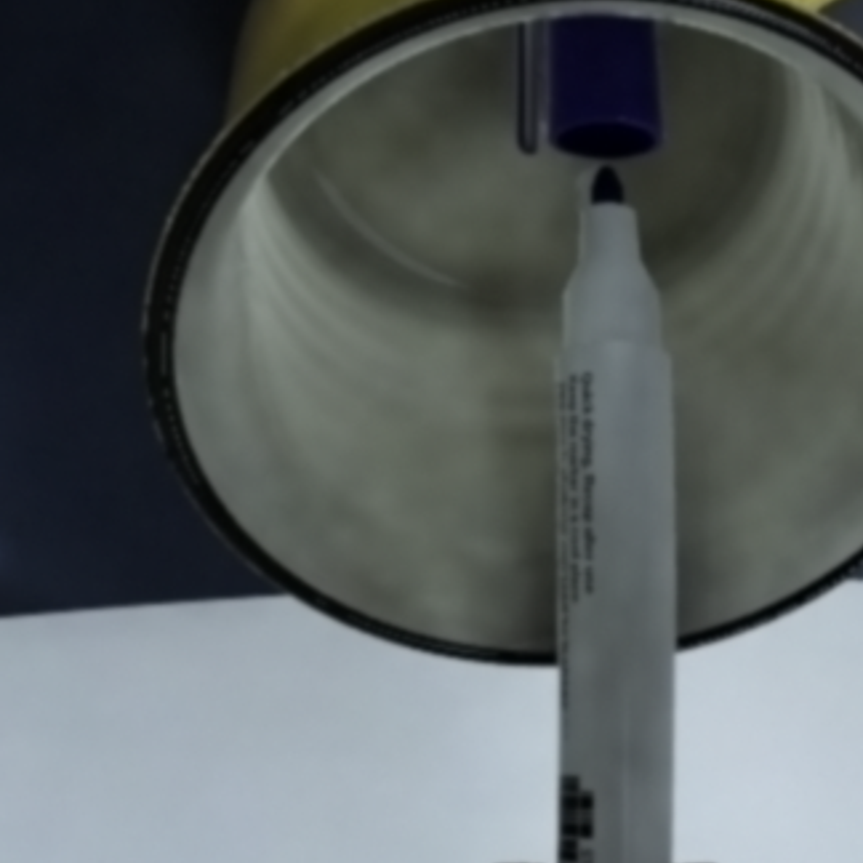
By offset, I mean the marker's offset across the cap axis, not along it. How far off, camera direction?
1.9 mm too far from the camera.

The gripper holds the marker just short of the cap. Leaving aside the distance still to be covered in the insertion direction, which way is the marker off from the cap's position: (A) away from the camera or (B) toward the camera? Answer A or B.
A

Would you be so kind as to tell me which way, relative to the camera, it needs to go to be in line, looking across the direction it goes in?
Toward the camera

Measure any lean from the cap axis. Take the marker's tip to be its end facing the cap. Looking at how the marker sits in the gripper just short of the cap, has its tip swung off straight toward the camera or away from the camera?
Its tip has swung 5° away from the camera.
